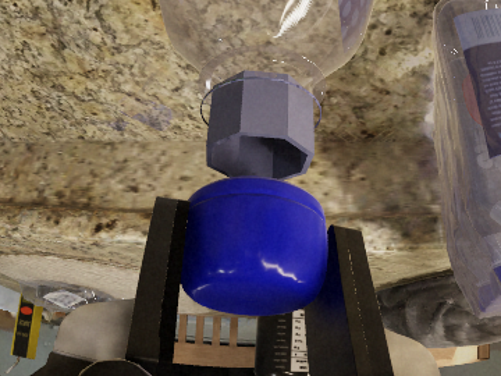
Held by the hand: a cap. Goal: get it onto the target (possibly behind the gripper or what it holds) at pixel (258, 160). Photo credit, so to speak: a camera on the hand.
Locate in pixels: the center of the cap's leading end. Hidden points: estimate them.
(254, 212)

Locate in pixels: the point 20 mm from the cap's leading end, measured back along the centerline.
(249, 297)

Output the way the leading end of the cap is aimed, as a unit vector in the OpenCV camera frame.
[0.05, -0.80, 0.60]

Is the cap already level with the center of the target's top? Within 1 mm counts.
No

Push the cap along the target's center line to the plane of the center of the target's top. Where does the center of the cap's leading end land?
(257, 160)

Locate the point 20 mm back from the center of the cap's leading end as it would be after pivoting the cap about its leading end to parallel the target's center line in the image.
(249, 300)

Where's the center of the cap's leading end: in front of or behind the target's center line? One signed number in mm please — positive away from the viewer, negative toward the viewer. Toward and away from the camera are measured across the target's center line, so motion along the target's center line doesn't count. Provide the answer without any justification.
0

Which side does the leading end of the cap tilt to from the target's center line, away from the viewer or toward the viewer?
Away

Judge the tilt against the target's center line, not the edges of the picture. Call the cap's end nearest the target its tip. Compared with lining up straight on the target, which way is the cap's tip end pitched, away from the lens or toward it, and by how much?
Away from the lens, 9°

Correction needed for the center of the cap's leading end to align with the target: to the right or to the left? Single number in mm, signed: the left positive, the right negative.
0

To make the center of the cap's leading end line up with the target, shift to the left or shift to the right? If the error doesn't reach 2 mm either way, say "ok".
ok

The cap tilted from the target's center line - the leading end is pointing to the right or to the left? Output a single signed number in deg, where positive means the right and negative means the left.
0
